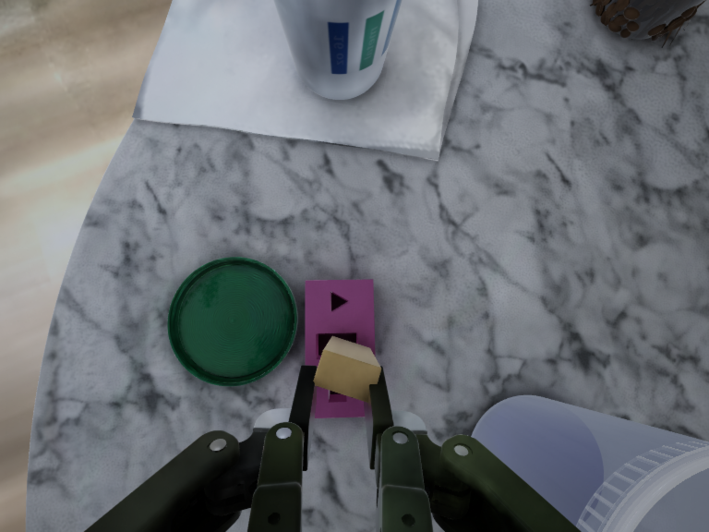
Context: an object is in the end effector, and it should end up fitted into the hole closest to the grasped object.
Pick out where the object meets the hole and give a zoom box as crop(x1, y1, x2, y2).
crop(290, 290, 410, 410)
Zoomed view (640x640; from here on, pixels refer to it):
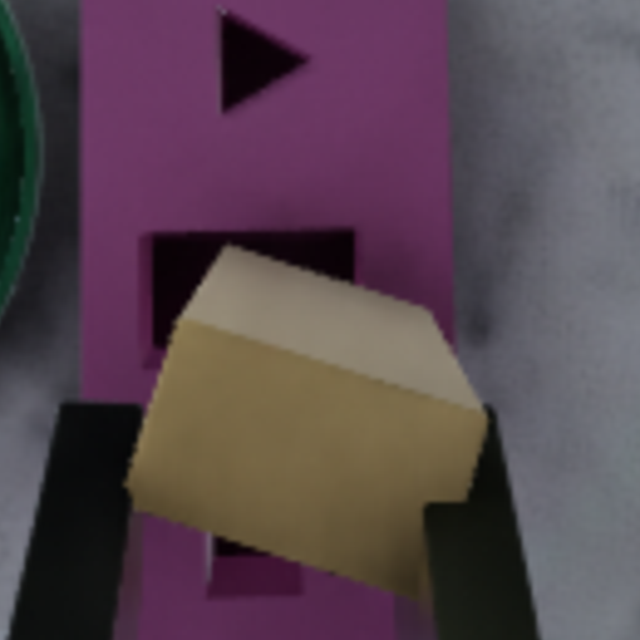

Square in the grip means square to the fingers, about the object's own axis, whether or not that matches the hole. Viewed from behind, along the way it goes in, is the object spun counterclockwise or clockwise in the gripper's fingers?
clockwise

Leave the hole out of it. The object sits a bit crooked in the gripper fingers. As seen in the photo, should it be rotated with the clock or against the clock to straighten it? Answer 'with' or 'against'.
against

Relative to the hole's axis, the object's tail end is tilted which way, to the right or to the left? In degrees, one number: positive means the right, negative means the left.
-1

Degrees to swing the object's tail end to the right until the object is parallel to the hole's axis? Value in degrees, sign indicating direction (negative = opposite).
+1

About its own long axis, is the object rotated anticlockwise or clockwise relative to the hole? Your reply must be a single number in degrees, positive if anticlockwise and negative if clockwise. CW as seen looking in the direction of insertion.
-19

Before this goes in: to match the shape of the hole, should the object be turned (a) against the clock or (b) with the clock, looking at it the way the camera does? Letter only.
a

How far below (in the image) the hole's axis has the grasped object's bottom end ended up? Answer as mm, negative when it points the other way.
+4.3

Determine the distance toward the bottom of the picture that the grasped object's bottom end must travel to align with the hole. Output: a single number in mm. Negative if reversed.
-4.3

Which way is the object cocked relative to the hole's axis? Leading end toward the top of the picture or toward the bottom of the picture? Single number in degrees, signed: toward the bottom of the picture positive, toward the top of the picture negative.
0
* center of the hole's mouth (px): [250, 299]
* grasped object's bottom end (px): [308, 338]
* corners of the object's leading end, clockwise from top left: [225, 243], [430, 309], [393, 433], [185, 367]
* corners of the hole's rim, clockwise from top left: [138, 233], [360, 228], [363, 365], [139, 370]
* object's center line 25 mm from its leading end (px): [307, 368]
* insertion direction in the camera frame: [-0.03, 0.13, 0.99]

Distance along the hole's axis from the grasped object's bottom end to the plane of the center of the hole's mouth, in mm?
Hard to tell when looking along the axis: probably 0 to 16 mm. A look from the side would settle it.
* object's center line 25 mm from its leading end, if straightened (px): [311, 366]
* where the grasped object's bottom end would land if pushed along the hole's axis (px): [308, 335]
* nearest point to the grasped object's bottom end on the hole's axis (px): [250, 300]
